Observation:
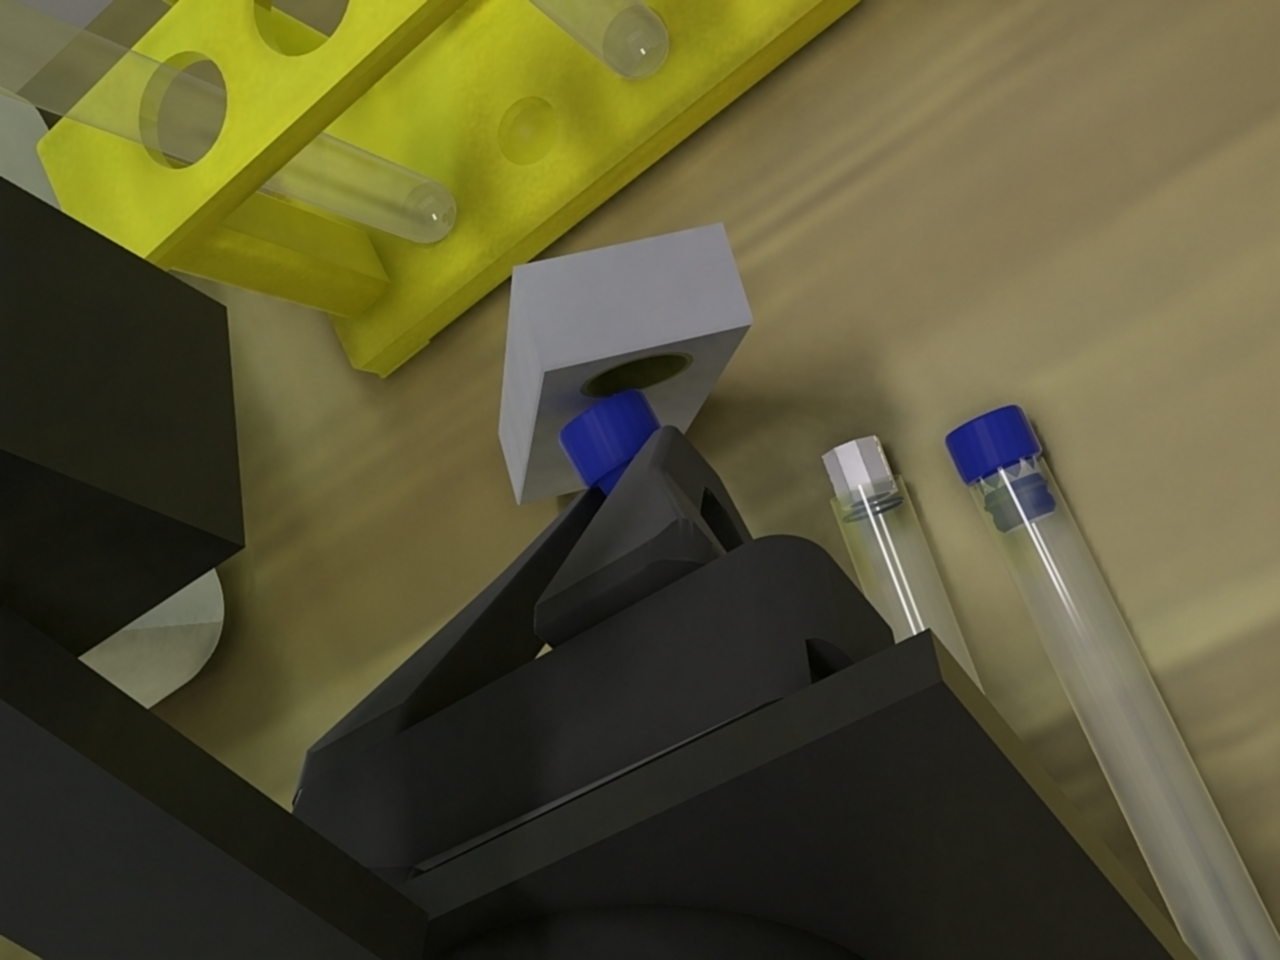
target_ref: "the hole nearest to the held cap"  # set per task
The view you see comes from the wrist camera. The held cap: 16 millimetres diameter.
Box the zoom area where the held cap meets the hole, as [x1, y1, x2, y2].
[410, 260, 770, 620]
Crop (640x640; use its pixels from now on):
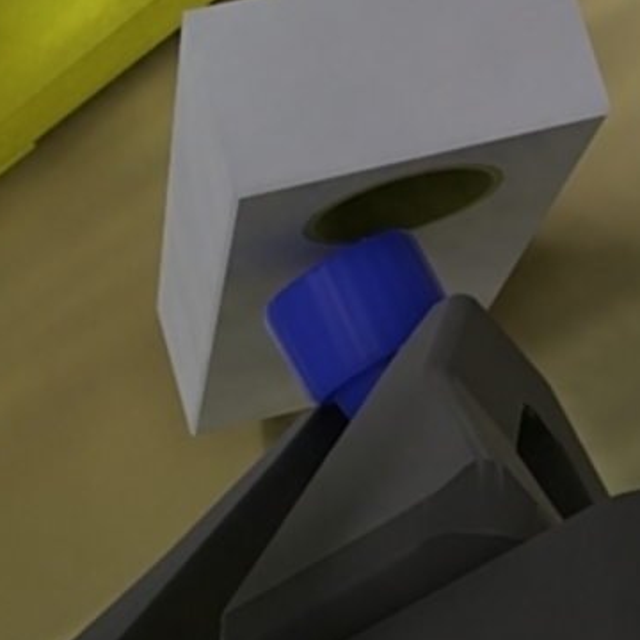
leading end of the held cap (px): (334,271)
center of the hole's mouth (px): (403,205)
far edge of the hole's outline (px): (408,229)
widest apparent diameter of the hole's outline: 187 px
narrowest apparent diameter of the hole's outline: 51 px
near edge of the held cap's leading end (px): (330,256)
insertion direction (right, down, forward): [-0.27, -0.94, 0.19]
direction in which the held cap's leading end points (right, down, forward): [-0.50, -0.86, 0.11]
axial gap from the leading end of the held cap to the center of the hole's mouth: 2.8 mm
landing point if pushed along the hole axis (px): (326,243)
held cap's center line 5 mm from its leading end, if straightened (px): (349,322)
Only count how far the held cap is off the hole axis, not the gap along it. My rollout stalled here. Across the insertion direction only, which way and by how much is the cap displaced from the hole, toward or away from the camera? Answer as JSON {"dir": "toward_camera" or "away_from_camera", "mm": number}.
{"dir": "away_from_camera", "mm": 5.2}
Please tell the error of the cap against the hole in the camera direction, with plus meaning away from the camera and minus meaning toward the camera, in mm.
+5.2 mm
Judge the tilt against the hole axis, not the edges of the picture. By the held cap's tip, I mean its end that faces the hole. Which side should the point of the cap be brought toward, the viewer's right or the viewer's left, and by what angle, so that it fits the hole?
The viewer's right, 14°
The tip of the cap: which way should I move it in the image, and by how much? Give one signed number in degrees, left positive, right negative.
-14°
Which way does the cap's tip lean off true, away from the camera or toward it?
Toward
